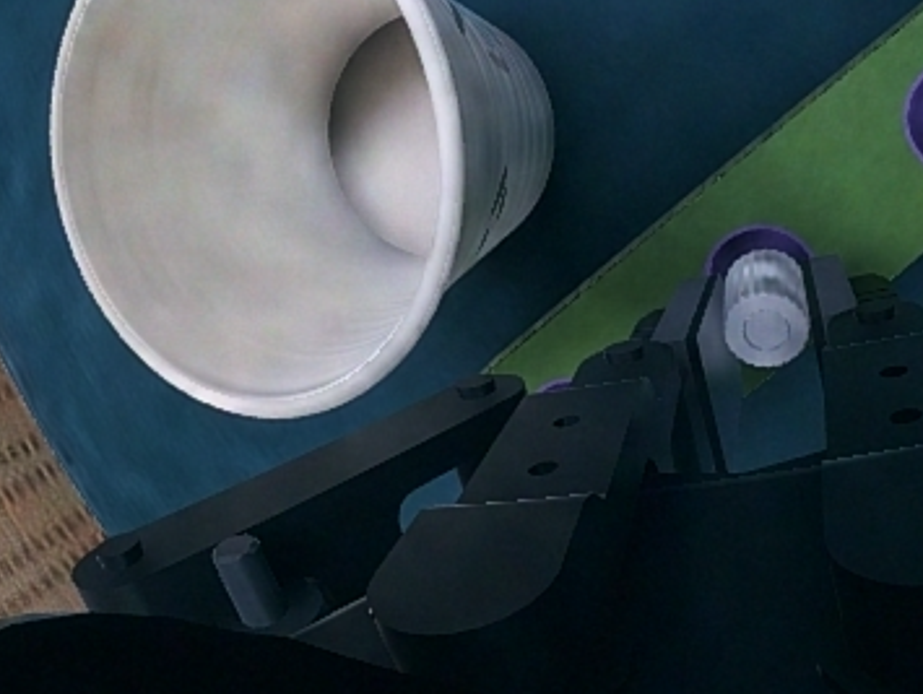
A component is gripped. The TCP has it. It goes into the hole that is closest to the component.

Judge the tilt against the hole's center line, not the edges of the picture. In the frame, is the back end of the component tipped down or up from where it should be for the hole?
down
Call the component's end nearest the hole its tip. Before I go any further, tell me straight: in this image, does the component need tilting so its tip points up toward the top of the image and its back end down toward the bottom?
No
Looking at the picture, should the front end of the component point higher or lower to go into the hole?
lower
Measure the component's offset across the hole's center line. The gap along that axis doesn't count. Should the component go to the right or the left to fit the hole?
It should go to the left.
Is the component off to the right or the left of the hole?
It's off to the right.
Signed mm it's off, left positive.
-0.8 mm
